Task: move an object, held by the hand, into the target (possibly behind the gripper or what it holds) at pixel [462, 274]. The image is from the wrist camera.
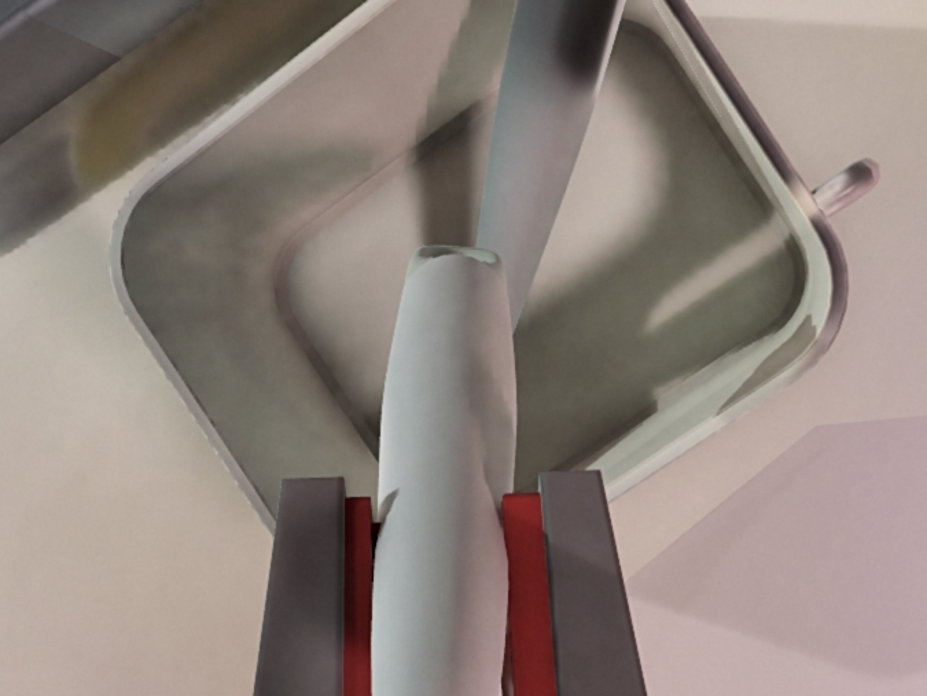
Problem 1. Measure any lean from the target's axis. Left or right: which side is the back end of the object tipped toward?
Right
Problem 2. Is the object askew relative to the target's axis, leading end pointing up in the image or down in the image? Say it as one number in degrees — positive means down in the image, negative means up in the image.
-14
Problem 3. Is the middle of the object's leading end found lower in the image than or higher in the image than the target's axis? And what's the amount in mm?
higher, 1.1 mm
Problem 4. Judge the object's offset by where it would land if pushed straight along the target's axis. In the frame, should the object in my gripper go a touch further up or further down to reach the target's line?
down
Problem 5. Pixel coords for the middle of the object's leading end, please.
[456, 265]
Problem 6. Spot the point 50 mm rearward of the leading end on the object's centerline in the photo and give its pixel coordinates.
[451, 365]
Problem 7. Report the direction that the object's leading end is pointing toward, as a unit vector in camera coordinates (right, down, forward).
[-0.02, -0.38, 0.93]
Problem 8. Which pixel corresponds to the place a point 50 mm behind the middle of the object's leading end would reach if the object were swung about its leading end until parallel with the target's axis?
[367, 255]
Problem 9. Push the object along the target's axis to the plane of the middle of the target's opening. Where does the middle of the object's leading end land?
[461, 266]
